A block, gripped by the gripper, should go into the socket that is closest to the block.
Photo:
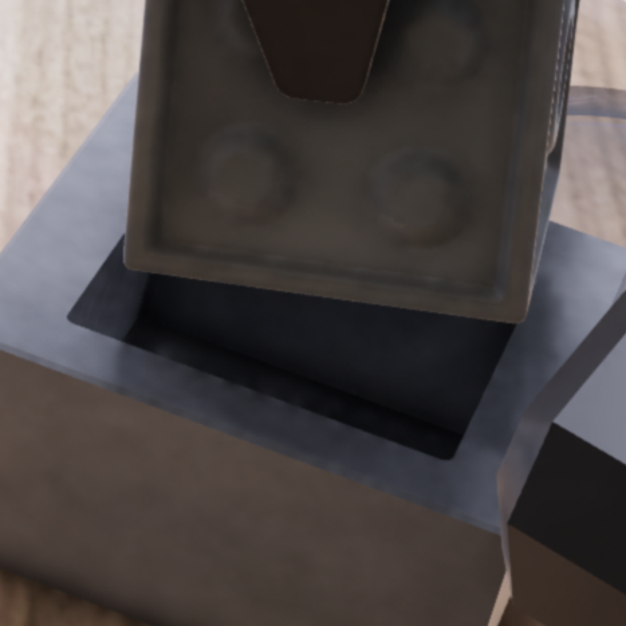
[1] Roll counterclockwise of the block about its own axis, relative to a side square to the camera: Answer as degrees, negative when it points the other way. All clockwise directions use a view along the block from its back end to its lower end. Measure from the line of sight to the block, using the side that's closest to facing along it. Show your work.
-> Across its lower end, its midline runs from [156, 199] to [542, 252]
Square to the camera, that would run from [154, 206] to [543, 245]
So it's rolled about 6° clockwise
Final answer: -6

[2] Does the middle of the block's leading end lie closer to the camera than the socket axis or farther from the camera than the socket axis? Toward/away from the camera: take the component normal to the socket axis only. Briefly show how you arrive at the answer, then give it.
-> Lower end at [348, 225], socket at [310, 297]
Gap along the axis ≈ 12.1 mm
Pushed straight in, it lands at [327, 296]
Its miss has a component of 5.3 px farther from the camera
Scale that way ≈ 3.62 px/mm
Offset = 5.3 / 3.62 = 1.5 mm
Final answer: Farther

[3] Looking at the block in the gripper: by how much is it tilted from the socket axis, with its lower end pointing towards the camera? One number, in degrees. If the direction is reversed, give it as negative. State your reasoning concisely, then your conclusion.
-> If it were straight, the block would be seen about 60° from end-on
It's seen about 68° from end-on
Its back end leans 68 - 60 = 8° farther from the camera, so its lower end points closer to the camera
Final answer: 8

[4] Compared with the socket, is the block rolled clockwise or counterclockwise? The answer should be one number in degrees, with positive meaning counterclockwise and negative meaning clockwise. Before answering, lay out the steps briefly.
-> Across its lower end, its midline runs from [156, 199] to [542, 252]
Matched to the socket, that would run from [161, 191] to [539, 260]
So it's rolled about 6° counterclockwise
Final answer: 6

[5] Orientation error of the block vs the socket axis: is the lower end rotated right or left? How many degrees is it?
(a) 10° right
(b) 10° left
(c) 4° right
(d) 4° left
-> a

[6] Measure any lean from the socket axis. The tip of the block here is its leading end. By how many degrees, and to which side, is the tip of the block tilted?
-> 10° to the right

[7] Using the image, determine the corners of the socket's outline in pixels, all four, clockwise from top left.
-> [183, 147], [539, 276], [450, 463], [63, 320]

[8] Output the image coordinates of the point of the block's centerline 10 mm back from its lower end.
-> [355, 159]

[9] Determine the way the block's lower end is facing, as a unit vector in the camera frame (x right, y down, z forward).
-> [-0.09, 0.93, 0.36]
